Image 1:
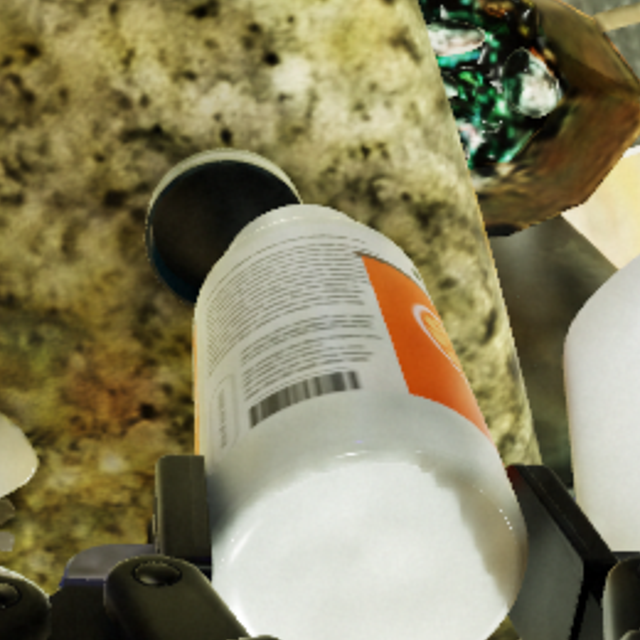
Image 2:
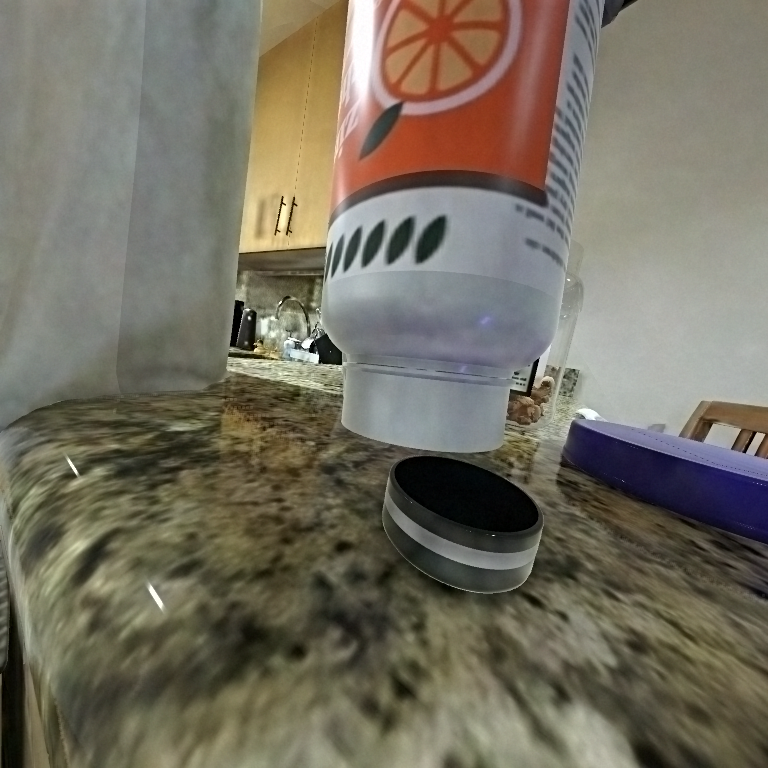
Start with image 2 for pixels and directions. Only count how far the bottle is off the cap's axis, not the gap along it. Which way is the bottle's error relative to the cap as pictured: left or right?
Left
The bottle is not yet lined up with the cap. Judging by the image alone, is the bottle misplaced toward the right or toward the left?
Toward the left
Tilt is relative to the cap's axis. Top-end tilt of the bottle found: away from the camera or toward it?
The top end is tilted 2.5° away from the camera.
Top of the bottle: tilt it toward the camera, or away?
Toward
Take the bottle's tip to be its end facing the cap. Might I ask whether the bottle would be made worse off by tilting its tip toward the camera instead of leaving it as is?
Yes
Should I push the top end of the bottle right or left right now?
Right
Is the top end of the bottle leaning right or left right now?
Left
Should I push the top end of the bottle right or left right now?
Right
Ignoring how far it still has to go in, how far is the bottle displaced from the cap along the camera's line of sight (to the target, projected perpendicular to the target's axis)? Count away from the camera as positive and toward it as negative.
-11.1 mm
